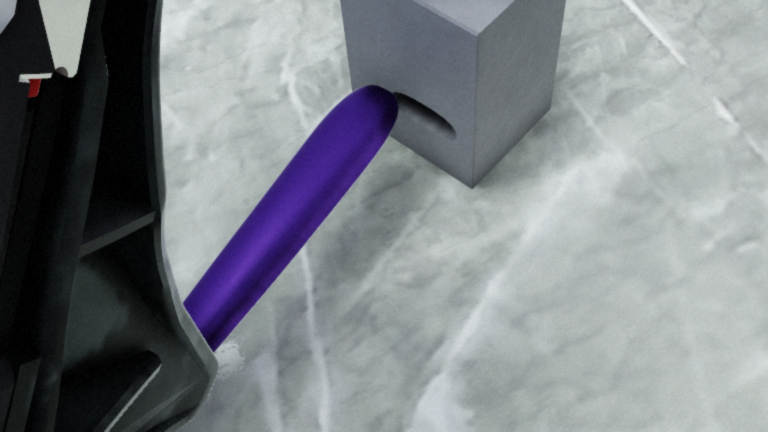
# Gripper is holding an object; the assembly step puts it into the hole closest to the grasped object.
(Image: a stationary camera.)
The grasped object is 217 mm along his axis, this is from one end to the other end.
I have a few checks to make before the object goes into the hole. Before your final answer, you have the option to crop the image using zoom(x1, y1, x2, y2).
zoom(170, 0, 540, 370)
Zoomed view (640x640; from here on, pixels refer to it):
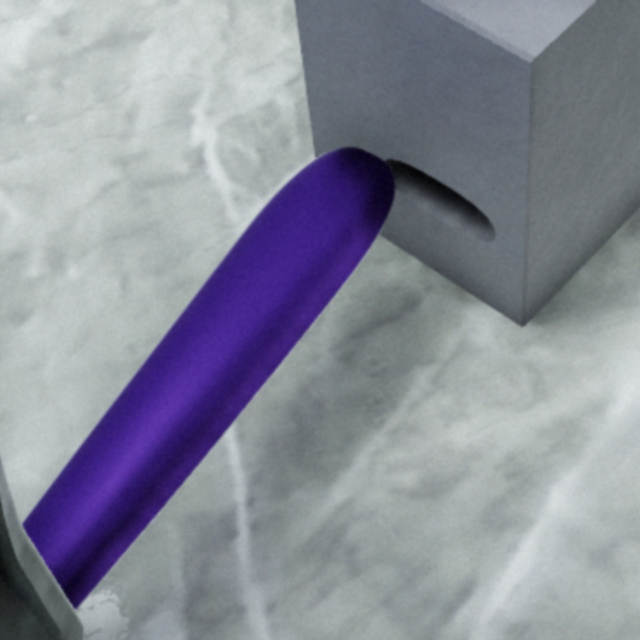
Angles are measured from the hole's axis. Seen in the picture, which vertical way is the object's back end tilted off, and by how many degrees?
Down, 8.1°
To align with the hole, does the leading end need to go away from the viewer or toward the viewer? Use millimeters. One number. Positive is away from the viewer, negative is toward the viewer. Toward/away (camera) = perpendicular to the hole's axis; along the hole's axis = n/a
+7.1
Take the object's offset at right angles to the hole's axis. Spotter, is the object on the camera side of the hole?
Yes
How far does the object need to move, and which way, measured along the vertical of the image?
11.7 mm toward the bottom
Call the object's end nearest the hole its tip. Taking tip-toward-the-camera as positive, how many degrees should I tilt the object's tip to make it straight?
3.8 degrees
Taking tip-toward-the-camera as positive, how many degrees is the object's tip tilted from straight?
-3.8 degrees
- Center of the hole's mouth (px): (438, 200)
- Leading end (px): (370, 156)
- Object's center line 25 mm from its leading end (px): (276, 276)
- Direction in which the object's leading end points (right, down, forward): [0.53, -0.73, 0.43]
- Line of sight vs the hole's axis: 61.4°
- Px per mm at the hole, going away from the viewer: 3.1
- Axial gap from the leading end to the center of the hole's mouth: 7.3 mm
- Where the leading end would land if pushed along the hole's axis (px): (402, 127)
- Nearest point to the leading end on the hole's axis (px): (407, 229)
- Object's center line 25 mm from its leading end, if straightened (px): (254, 262)
